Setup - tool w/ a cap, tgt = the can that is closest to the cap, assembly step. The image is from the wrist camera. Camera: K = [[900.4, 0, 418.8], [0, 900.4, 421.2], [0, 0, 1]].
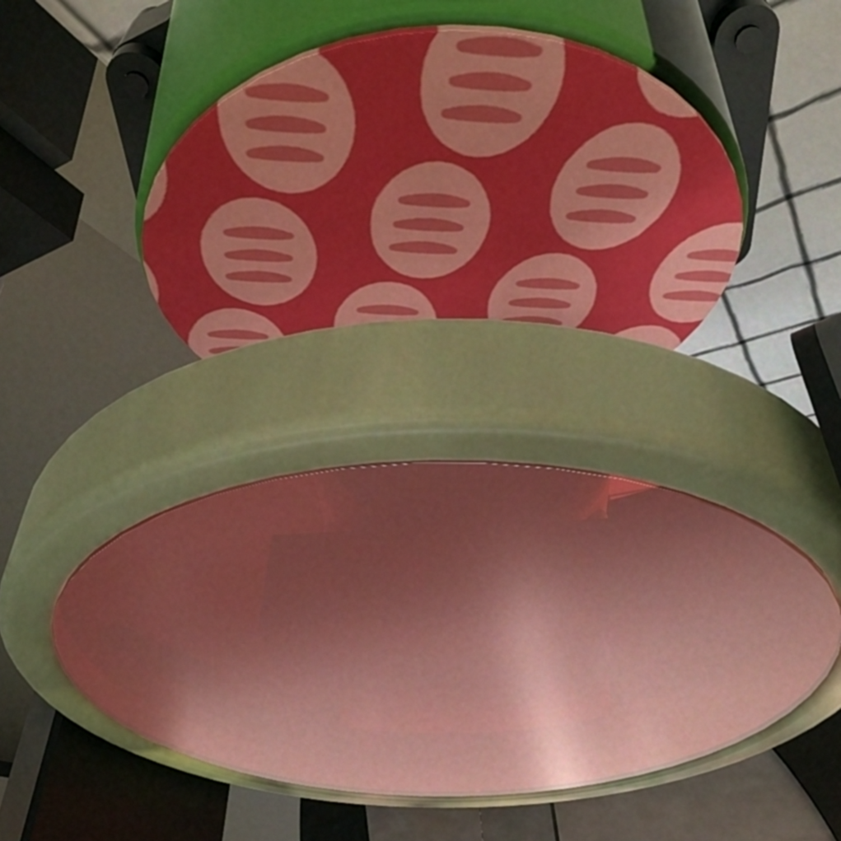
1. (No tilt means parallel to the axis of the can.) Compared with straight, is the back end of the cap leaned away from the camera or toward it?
Toward the camera

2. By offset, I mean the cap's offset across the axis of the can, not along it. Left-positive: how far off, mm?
1 mm

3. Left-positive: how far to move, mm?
-1 mm

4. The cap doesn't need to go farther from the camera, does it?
Yes, it does.
